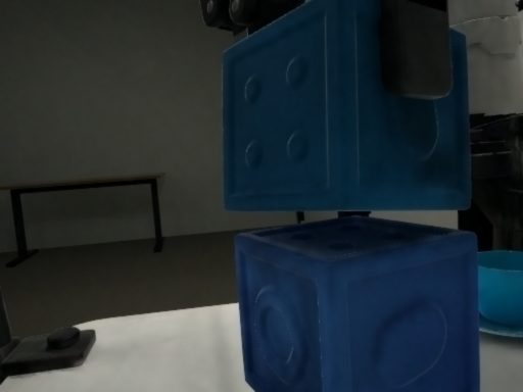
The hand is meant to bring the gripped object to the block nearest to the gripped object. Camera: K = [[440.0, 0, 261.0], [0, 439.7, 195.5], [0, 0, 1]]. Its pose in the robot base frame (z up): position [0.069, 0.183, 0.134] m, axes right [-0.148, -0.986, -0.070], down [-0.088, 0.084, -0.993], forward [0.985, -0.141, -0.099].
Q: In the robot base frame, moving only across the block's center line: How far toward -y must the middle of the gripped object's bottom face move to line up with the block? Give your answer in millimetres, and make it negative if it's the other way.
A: 0.8
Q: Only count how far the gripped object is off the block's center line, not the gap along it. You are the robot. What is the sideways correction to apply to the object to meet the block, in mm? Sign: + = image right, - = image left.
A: +0.9 mm
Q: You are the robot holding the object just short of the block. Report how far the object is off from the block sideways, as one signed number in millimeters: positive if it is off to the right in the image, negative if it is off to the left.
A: -0.9 mm
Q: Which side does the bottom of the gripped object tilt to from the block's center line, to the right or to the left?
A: left
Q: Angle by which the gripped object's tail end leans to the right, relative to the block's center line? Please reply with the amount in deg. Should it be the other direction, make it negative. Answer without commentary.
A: 2
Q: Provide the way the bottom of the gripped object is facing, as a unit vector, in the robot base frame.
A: [-0.12, 0.08, -0.99]
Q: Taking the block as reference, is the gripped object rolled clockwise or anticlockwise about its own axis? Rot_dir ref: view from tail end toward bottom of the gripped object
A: anticlockwise
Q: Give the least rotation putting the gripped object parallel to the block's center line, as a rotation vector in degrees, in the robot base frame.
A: [-5, -7, 0]
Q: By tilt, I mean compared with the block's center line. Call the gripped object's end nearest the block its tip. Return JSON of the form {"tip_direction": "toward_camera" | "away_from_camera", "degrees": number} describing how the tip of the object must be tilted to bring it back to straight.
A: {"tip_direction": "away_from_camera", "degrees": 8}
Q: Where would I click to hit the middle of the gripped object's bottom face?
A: (341, 211)
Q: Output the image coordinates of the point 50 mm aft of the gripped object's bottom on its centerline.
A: (339, 53)
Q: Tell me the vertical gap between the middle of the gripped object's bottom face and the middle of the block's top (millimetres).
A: 6.6 mm
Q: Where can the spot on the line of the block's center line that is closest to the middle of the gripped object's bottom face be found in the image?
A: (344, 211)
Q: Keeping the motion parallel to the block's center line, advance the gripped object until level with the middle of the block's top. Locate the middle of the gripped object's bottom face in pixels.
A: (342, 232)
